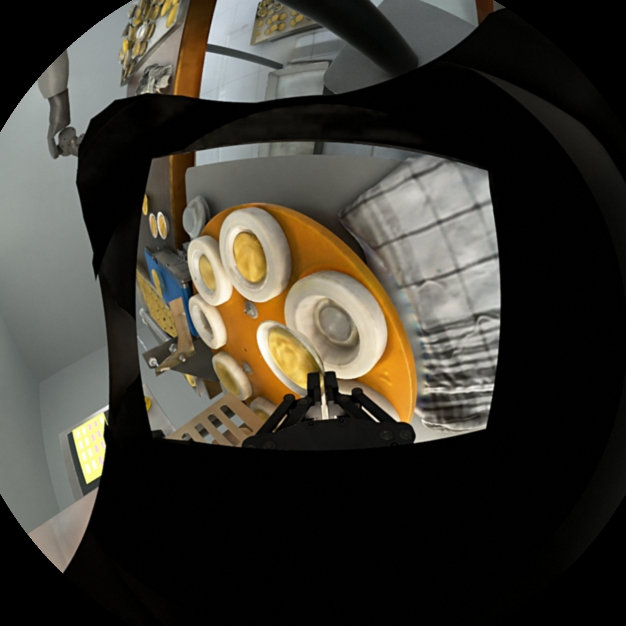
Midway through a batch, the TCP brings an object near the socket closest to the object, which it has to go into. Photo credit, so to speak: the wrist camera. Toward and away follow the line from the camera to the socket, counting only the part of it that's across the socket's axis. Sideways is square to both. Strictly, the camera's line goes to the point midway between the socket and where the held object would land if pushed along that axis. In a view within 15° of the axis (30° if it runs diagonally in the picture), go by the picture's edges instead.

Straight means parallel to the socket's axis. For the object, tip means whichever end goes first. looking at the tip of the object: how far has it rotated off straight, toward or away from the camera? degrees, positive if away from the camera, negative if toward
-5.4°
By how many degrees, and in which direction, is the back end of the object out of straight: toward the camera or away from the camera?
5.4°, away from the camera
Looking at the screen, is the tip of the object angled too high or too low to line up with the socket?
Too high
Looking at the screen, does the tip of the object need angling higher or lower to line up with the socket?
Lower
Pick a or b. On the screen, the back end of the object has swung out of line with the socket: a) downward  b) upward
a
